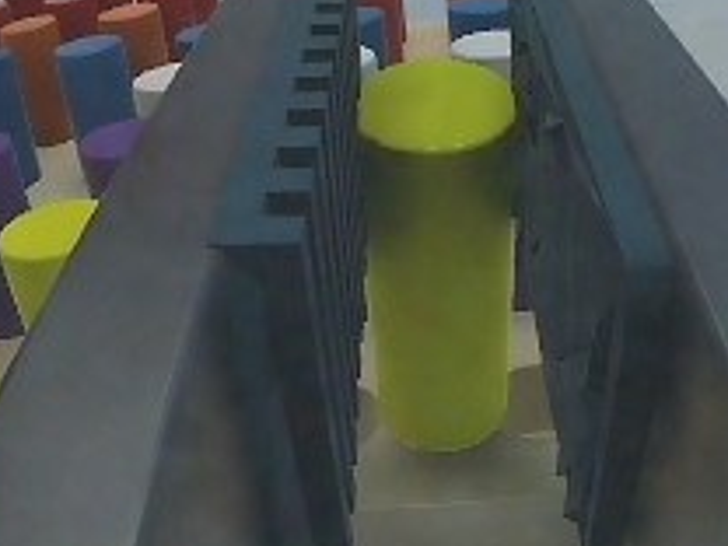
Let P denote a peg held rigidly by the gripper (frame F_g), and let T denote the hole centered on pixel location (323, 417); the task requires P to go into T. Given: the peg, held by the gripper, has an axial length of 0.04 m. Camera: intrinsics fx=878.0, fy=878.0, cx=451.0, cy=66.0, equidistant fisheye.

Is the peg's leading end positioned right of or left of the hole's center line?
right
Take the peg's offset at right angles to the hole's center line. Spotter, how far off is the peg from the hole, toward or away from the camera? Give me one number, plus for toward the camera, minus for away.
+7.1 mm
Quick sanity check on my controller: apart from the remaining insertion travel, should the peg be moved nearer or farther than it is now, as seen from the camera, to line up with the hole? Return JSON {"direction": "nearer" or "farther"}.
{"direction": "farther"}
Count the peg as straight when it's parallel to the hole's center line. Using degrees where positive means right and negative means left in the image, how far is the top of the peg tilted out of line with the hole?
2°
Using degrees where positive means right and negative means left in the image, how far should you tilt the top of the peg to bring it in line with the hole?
-2°
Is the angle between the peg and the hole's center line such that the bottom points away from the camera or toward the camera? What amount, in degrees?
13° away
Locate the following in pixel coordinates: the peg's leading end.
(443, 401)
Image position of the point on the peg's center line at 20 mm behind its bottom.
(438, 276)
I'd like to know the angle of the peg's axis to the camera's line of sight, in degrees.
38
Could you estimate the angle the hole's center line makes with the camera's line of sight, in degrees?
50
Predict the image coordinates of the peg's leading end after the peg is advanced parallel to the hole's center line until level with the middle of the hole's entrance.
(447, 436)
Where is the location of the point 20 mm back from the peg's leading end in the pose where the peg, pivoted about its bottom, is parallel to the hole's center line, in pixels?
(424, 250)
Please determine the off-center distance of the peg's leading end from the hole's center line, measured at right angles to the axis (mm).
15.7
